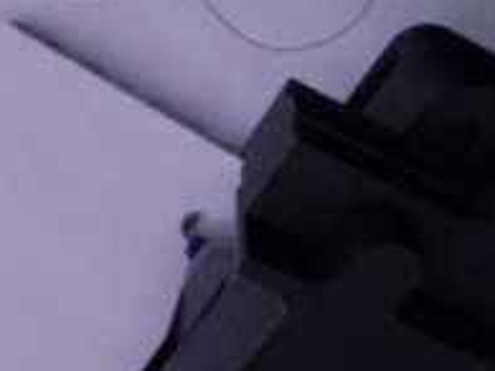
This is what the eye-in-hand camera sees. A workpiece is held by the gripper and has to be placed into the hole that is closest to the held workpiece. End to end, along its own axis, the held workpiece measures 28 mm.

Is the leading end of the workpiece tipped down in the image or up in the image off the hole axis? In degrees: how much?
Unclear from this view: somewhere between 28.0 deg up and 31.0 deg down. I'd look again from closer, or from another side.
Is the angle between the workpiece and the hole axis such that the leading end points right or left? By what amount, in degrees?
Hard to tell from this view: probably between 41.0 deg left and 18.0 deg right. A closer look or another angle would help.
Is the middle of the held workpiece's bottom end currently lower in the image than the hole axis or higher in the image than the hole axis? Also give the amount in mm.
lower, 5.8 mm
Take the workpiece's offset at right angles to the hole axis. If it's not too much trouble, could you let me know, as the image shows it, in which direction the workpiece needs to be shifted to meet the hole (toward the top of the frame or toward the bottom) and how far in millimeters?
Toward the top of the frame, 5.8 mm
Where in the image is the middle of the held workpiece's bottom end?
(199, 249)
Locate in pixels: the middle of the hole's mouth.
(196, 227)
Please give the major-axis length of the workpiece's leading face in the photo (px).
28 px
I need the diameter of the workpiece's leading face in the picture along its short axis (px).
26 px
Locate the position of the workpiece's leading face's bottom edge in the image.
(199, 262)
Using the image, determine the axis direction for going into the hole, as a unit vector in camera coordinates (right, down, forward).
[-0.25, -0.14, 0.96]
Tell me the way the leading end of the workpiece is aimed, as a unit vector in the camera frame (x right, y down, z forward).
[-0.23, -0.21, 0.95]
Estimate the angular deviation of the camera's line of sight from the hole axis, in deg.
20.7 deg
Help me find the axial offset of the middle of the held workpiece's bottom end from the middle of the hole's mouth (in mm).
2.5 mm
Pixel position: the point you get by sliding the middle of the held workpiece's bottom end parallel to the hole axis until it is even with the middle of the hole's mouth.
(196, 247)
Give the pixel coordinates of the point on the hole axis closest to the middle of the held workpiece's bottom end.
(199, 229)
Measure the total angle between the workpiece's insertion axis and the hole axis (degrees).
4.5 deg
